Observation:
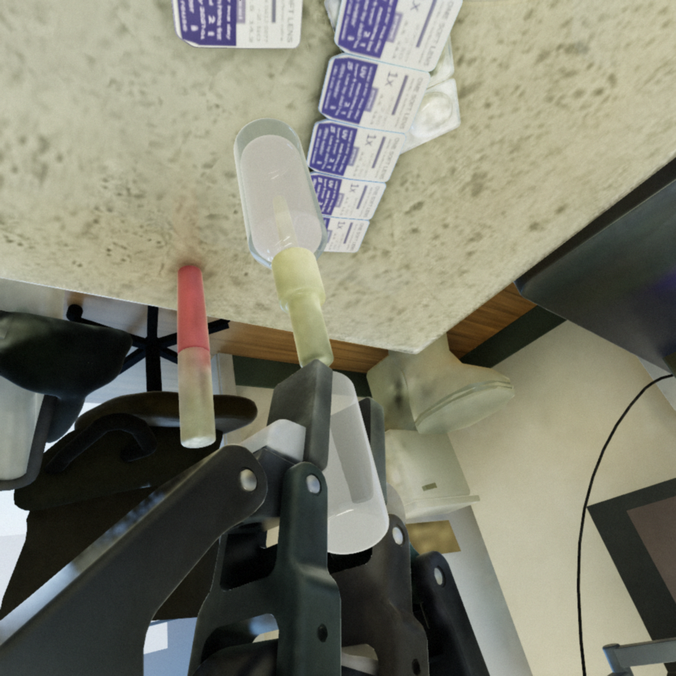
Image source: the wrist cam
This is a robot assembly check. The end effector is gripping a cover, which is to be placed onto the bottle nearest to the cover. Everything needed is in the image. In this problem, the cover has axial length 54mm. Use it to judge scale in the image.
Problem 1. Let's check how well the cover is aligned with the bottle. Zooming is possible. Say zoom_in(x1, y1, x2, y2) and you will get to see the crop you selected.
zoom_in(210, 320, 420, 530)
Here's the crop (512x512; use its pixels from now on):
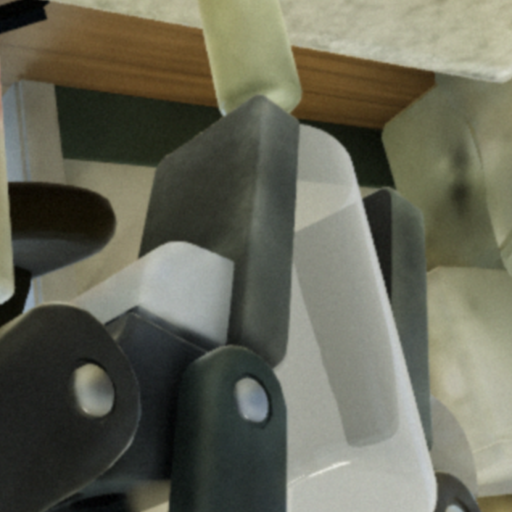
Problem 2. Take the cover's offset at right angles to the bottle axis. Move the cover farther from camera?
No
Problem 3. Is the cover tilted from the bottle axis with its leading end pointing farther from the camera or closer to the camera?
farther
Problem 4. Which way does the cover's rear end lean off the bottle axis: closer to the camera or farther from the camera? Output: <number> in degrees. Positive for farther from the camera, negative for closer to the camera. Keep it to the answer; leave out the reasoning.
-26
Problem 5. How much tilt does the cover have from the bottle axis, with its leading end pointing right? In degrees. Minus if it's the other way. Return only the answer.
2
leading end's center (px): (280, 181)
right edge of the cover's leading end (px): (353, 166)
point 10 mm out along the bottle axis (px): (276, 168)
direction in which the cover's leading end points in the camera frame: [-0.13, -0.53, 0.84]
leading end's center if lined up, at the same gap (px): (275, 163)
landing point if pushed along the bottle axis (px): (267, 125)
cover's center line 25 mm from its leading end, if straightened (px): (319, 352)
